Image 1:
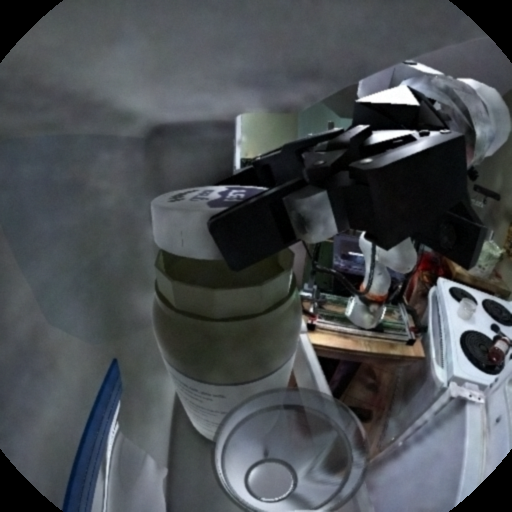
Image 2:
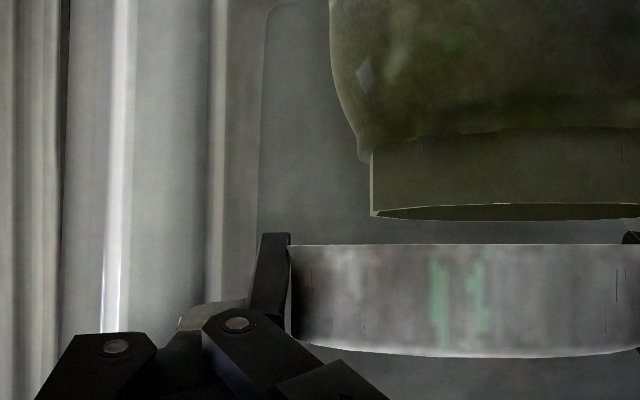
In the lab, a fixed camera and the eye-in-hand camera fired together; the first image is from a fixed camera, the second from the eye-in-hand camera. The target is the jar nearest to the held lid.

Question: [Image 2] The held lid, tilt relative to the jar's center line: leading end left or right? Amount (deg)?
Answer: 0°
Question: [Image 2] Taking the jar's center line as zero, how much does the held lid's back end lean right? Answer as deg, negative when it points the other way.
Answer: 0
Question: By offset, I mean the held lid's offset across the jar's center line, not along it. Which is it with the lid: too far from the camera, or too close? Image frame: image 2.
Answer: Too close to the camera, 5.4 mm.
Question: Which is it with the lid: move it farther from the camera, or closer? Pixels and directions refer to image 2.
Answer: Move it farther from the camera, 5.4 mm.
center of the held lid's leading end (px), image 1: (225, 229)
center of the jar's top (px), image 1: (224, 251)
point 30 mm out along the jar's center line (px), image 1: (223, 188)
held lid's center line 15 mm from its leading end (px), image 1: (224, 201)
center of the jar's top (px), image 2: (523, 215)
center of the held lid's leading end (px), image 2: (459, 244)
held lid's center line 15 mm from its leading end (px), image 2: (460, 314)
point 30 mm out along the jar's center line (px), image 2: (525, 354)
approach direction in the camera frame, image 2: [0.00, -1.00, 0.07]
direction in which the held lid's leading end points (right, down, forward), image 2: [0.00, -1.00, 0.07]
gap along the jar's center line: 6.4 mm
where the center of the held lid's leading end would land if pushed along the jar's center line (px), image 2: (459, 214)
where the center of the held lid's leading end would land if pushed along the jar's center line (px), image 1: (225, 240)
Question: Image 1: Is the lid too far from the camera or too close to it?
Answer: Too far from the camera, by 14.6 mm.
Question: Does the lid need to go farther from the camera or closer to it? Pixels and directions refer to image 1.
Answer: Closer to the camera, by 14.6 mm.
